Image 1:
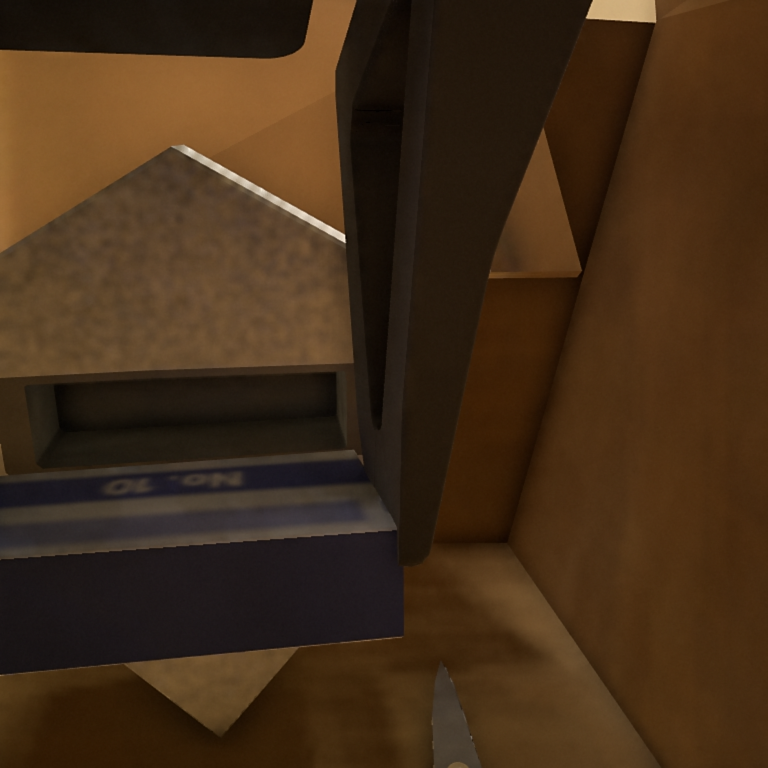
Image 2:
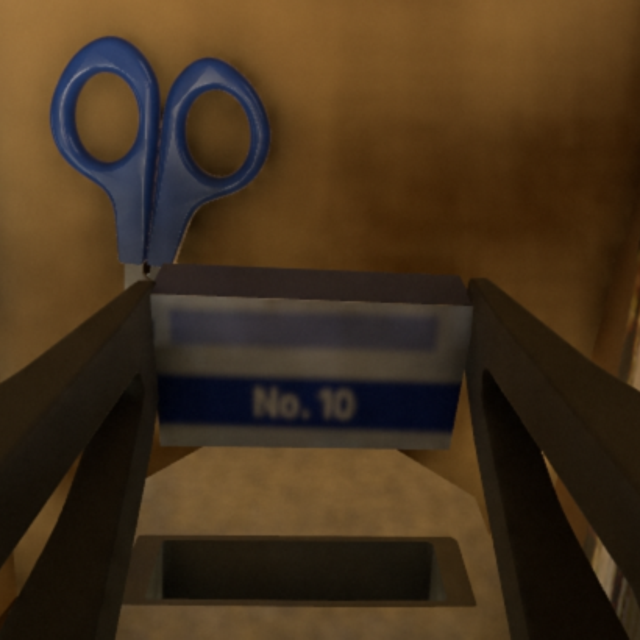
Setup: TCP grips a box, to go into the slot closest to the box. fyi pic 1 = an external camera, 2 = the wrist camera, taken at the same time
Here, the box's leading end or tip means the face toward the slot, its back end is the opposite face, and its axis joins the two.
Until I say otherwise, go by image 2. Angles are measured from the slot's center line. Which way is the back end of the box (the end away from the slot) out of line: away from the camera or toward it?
Toward it
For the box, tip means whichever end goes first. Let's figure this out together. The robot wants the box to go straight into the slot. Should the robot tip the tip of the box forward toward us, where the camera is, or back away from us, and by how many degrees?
Forward toward us, 4 degrees.
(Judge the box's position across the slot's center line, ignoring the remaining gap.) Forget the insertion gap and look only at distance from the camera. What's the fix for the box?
Move it toward the camera.
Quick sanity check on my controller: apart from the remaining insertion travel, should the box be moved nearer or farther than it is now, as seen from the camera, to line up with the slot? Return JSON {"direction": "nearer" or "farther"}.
{"direction": "nearer"}
